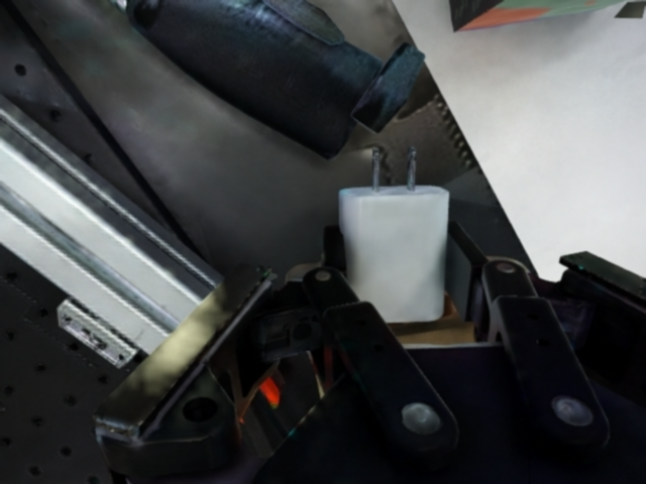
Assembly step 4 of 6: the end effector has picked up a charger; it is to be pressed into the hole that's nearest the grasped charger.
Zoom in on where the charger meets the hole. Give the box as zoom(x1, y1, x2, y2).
zoom(230, 60, 570, 400)
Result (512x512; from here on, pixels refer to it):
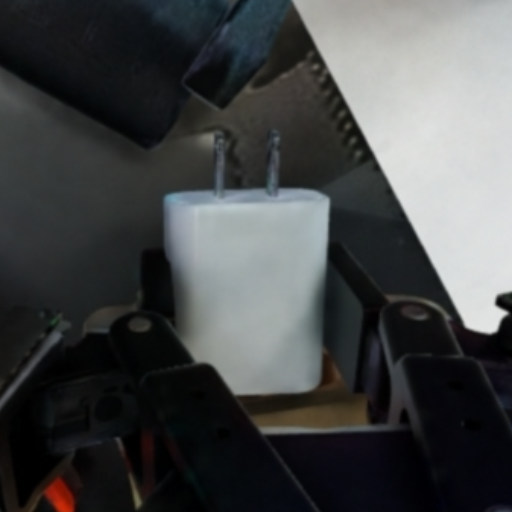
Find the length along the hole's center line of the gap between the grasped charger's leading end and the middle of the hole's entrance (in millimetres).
4.7 mm
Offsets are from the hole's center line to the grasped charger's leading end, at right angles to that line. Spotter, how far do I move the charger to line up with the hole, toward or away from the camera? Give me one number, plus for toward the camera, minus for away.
-9.9 mm
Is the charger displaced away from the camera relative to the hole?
No
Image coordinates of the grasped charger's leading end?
[242, 376]
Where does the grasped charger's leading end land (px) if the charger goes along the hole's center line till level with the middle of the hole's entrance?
[244, 392]
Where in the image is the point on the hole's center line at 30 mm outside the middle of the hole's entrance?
[252, 270]
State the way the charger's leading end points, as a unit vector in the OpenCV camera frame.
[0.03, 0.97, 0.26]
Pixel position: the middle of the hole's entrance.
[265, 374]
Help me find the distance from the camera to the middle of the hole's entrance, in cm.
18.4 cm
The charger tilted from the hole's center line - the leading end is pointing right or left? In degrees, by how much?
Left, 8°
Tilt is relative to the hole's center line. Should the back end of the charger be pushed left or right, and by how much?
Left, 8°
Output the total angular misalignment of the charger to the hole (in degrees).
8°
